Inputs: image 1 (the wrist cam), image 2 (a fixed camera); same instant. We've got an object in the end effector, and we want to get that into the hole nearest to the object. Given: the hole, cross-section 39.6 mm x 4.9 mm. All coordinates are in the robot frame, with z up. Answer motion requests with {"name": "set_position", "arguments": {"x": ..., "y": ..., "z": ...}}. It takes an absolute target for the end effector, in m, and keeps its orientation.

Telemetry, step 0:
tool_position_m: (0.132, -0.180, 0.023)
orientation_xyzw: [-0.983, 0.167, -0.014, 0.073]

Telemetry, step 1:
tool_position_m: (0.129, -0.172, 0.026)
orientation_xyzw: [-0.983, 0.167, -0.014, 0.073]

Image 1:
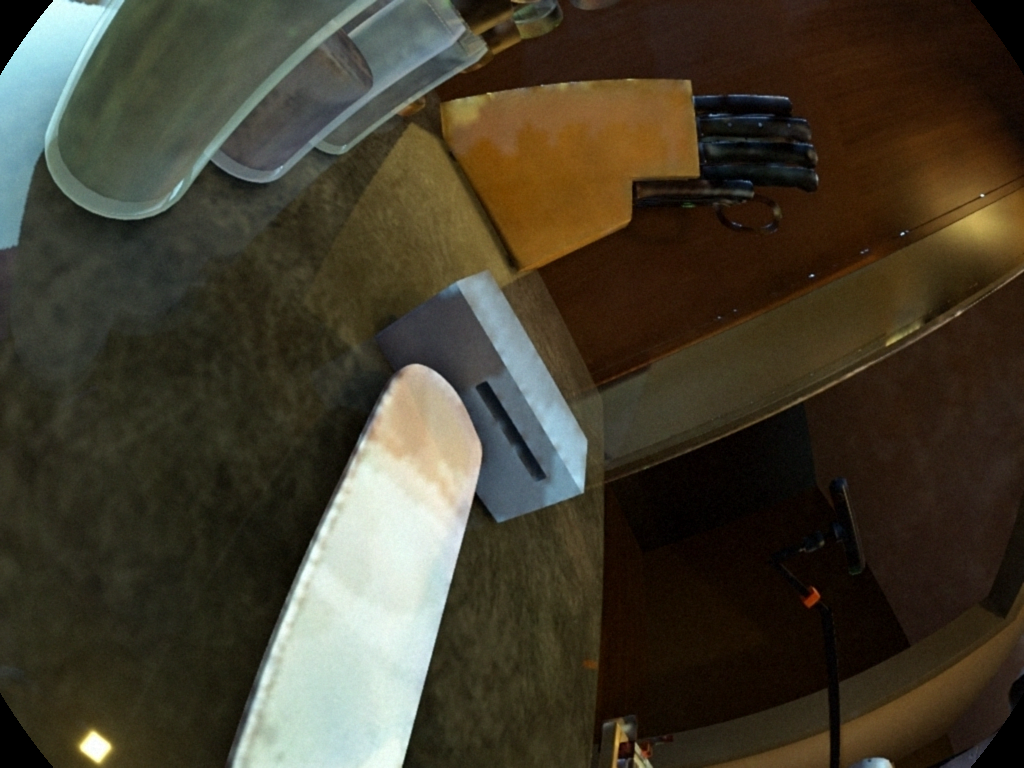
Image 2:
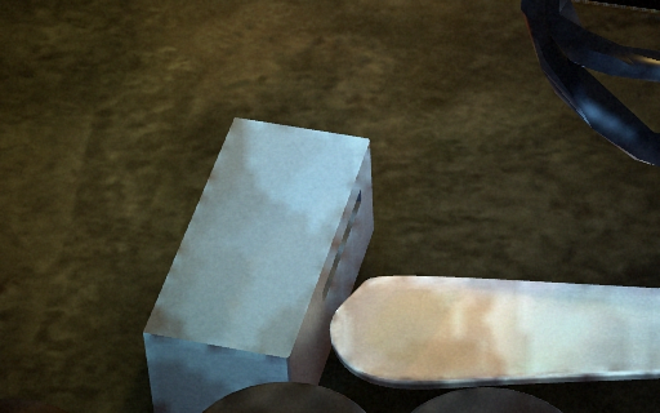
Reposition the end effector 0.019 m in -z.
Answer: {"name": "set_position", "arguments": {"x": 0.129, "y": -0.172, "z": 0.007}}
